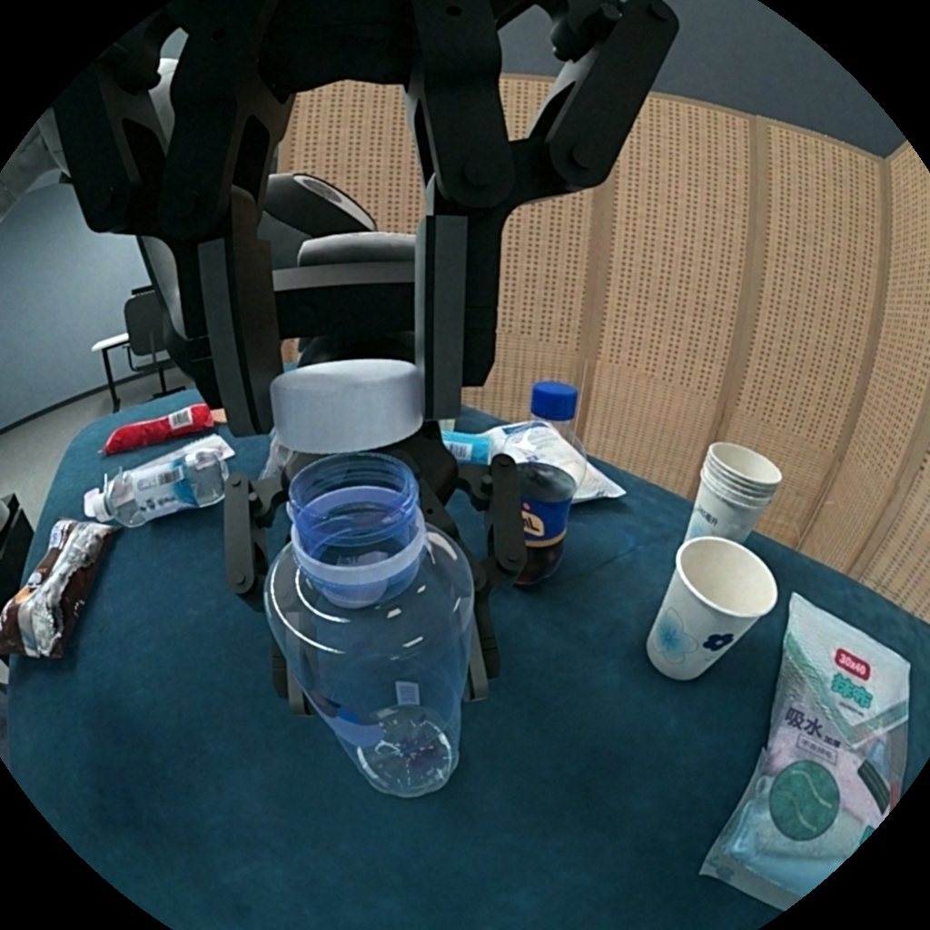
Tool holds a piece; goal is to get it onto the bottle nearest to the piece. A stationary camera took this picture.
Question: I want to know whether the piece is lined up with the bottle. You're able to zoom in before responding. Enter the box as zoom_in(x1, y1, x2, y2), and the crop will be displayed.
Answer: zoom_in(210, 280, 460, 530)
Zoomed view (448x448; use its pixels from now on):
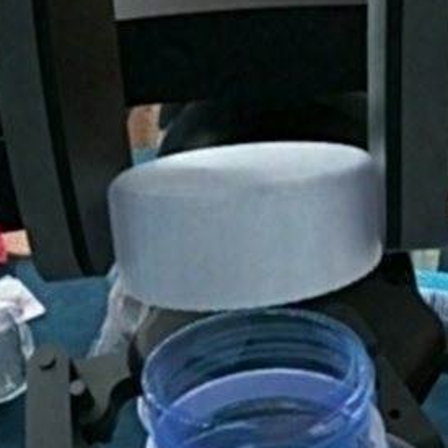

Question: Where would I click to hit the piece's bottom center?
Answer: (249, 260)

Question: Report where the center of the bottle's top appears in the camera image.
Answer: (253, 359)

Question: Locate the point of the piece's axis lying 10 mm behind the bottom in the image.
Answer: (242, 178)

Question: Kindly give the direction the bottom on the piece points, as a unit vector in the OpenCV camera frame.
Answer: [-0.01, 0.91, 0.41]

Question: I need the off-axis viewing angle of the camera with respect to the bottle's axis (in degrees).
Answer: 59

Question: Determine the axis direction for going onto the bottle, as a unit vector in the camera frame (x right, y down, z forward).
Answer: [-0.04, 0.87, 0.49]

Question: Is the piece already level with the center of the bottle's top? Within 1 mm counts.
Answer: no

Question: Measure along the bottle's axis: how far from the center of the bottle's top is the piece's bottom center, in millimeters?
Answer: 10.7 mm

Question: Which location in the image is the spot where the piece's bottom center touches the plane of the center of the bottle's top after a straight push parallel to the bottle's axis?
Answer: (257, 338)

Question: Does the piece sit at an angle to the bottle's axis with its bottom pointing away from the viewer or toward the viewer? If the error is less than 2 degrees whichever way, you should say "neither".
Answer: toward

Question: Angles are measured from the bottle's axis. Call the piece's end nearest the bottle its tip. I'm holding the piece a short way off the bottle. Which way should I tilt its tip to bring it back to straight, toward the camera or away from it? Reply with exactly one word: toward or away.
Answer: away

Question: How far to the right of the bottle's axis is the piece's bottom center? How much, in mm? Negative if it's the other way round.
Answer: 0.9

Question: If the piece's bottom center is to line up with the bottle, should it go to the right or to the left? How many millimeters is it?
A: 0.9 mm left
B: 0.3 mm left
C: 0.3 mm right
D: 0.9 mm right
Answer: A

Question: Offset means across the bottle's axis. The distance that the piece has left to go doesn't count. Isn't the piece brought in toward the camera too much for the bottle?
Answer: No

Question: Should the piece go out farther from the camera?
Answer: No
